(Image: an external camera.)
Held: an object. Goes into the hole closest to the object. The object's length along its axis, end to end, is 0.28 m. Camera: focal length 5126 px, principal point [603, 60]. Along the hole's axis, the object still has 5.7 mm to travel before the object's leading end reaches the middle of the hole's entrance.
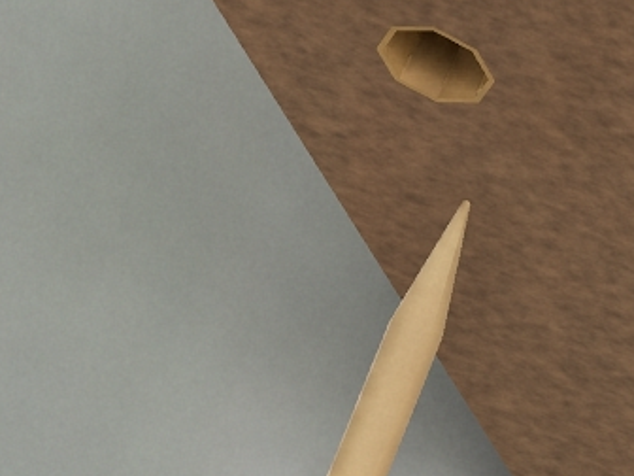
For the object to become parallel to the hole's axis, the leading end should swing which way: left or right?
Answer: right

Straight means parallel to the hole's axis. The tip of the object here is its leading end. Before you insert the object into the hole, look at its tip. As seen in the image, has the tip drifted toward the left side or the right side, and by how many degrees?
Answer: The left side, 2 degrees

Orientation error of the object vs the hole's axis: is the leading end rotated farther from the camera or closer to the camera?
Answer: closer

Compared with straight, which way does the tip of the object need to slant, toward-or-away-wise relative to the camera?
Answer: Away from the camera

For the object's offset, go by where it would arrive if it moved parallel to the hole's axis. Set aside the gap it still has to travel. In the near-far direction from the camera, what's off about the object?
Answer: It's too far from the camera.

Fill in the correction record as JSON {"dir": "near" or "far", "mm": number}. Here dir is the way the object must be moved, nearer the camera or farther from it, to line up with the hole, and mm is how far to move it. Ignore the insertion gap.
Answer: {"dir": "near", "mm": 7.6}
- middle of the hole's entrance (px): [435, 64]
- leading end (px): [466, 202]
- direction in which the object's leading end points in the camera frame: [0.31, -0.80, 0.51]
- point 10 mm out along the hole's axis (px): [391, 163]
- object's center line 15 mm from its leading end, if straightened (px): [400, 353]
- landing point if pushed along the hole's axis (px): [490, 147]
